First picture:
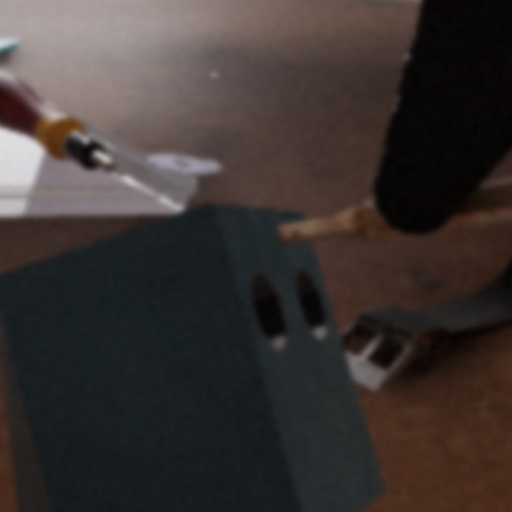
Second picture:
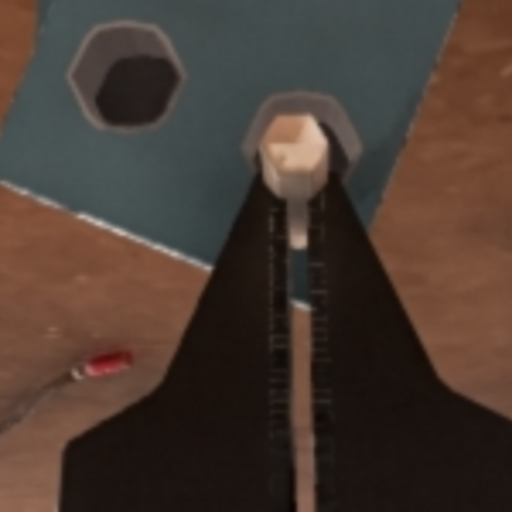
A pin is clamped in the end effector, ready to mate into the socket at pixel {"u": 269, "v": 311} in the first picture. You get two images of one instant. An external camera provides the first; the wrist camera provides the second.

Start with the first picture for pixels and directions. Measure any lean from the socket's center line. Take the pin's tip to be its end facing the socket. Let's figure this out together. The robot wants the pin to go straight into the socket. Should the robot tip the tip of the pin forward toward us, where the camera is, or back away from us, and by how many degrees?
Back away from us, 3.6 degrees.
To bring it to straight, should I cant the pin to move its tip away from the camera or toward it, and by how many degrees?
Tip away from the camera, 3.6°
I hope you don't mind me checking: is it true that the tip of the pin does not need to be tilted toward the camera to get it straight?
Yes
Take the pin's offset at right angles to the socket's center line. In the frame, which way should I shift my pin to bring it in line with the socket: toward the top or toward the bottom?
bottom
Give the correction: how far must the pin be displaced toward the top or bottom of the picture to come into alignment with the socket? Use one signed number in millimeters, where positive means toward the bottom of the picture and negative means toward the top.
+7.4 mm
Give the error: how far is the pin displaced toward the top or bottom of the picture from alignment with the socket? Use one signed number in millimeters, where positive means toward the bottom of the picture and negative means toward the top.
-7.4 mm
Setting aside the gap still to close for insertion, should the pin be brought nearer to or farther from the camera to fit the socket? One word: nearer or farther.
farther
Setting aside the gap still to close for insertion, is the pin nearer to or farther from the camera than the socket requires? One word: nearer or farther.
nearer
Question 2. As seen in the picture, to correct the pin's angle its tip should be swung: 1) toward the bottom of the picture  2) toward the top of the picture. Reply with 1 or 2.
1
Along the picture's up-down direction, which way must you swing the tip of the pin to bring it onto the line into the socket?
Downward
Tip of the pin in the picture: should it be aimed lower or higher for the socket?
lower
